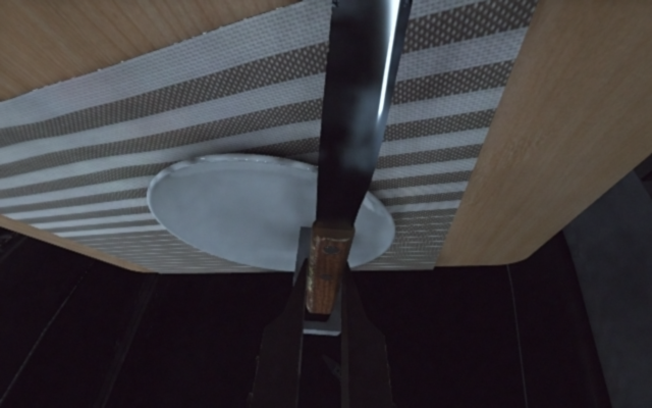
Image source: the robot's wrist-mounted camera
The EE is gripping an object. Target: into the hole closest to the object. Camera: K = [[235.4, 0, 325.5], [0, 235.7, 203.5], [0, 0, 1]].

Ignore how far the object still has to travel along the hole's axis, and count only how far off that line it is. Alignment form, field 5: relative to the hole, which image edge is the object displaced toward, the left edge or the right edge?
Right edge
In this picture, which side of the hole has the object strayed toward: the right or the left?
It has strayed toward the right.
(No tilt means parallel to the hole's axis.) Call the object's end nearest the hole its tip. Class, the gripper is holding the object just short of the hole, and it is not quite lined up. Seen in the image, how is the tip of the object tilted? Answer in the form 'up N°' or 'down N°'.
down 6°
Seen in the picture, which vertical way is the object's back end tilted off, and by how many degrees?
Up, 6°
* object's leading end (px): (320, 304)
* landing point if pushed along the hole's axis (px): (319, 309)
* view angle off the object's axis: 15°
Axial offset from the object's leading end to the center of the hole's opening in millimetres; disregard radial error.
Unclear when looking along the axis: probably 10 to 31 mm. A look from the side would help.
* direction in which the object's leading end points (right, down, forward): [-0.07, 0.62, 0.78]
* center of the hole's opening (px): (315, 308)
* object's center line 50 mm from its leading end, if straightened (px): (323, 286)
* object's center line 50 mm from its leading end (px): (325, 276)
